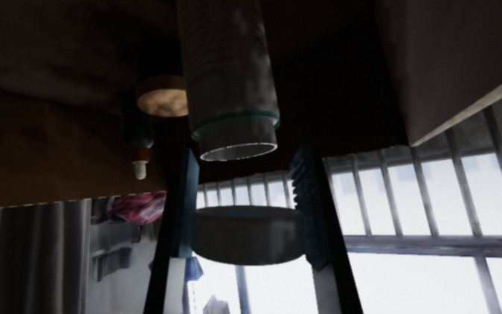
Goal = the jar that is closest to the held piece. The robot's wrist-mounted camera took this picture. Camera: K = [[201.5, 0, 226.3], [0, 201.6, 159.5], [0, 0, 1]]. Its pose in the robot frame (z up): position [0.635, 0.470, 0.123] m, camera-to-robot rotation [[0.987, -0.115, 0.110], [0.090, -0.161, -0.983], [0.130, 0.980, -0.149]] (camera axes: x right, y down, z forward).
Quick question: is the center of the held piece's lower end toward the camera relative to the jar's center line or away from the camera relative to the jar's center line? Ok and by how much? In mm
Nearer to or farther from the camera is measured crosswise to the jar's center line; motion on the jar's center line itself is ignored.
Unclear from this view: somewhere between 24 mm toward and 10 mm toward. I'd look again from closer, or from another side.
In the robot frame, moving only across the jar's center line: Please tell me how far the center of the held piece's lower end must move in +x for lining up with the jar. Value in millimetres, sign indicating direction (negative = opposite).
+3
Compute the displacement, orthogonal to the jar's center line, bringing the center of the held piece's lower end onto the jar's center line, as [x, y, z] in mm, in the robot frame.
[3.0, -16.2, 0.0]
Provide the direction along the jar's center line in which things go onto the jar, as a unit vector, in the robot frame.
[0.00, 0.00, -1.00]
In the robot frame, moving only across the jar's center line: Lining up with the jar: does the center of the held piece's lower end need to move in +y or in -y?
-y
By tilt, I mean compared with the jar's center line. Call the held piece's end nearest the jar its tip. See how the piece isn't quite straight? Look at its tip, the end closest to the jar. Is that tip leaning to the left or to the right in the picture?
Right
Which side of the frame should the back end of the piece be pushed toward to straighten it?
Right
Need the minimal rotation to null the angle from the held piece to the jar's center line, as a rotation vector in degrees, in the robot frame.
[-2, 7, 0]
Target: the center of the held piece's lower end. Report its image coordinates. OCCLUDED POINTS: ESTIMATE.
(246,209)
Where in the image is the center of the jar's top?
(238,153)
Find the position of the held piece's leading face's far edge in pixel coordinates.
(245,205)
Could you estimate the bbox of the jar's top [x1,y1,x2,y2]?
[200, 143, 277, 160]
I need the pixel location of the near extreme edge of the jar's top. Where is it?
(237,145)
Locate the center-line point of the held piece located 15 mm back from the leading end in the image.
(246,244)
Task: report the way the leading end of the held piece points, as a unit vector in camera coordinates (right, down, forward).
[0.00, -0.99, 0.13]
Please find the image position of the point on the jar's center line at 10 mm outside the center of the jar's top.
(241,170)
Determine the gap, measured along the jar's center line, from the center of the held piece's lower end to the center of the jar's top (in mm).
29 mm
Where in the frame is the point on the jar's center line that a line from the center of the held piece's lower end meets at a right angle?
(246,206)
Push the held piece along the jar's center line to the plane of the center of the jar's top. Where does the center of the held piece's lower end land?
(237,147)
